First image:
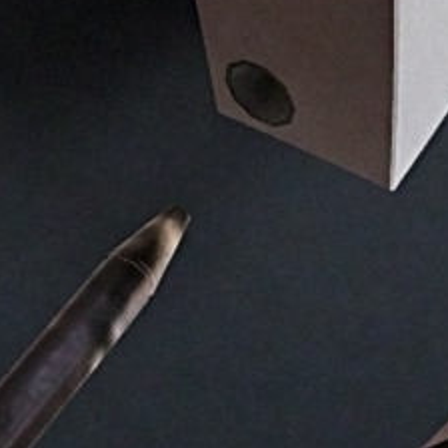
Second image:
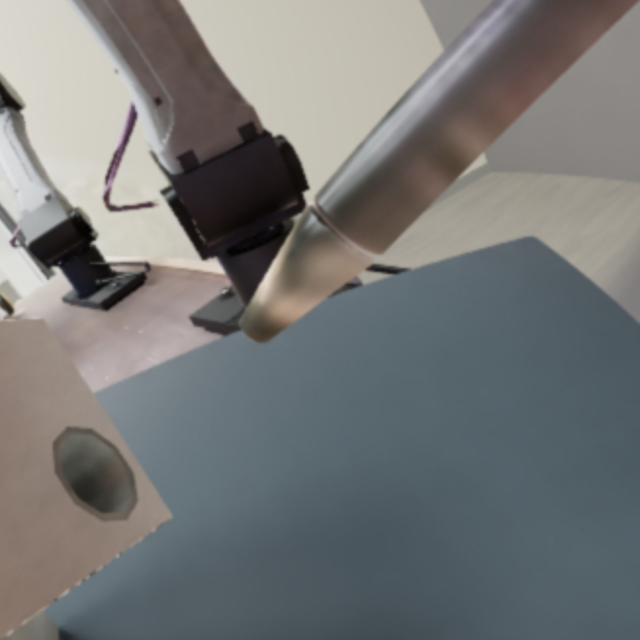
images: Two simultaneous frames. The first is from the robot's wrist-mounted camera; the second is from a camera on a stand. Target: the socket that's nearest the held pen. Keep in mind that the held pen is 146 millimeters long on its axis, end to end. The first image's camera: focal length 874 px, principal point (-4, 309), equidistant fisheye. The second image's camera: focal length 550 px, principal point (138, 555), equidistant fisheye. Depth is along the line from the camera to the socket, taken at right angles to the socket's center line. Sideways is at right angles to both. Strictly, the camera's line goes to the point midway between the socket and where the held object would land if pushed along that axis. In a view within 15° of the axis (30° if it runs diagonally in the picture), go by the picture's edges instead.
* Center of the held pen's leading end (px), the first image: (180, 212)
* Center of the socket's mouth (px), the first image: (259, 94)
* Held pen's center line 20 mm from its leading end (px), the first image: (121, 285)
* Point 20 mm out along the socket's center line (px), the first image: (199, 162)
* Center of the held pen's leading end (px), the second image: (251, 332)
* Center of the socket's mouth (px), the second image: (97, 472)
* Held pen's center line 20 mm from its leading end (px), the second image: (358, 213)
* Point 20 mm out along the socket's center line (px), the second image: (198, 397)
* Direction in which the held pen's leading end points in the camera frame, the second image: [-0.46, 0.44, 0.77]
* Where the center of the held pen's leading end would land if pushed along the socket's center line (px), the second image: (93, 453)
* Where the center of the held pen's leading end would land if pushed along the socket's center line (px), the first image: (272, 105)
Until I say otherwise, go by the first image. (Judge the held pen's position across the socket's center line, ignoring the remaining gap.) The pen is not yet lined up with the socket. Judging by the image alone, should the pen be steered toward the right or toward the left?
Toward the left
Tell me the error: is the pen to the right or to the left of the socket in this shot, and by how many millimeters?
To the right, 3.4 millimeters
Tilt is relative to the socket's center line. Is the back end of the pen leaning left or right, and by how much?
Right, 2°
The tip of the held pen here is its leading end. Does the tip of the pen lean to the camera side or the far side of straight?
It leans to the far side, by 15°.
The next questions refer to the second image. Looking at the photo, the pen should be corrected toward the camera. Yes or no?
Yes
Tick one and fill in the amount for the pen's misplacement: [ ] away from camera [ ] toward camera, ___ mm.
Away from camera, 2.2 mm
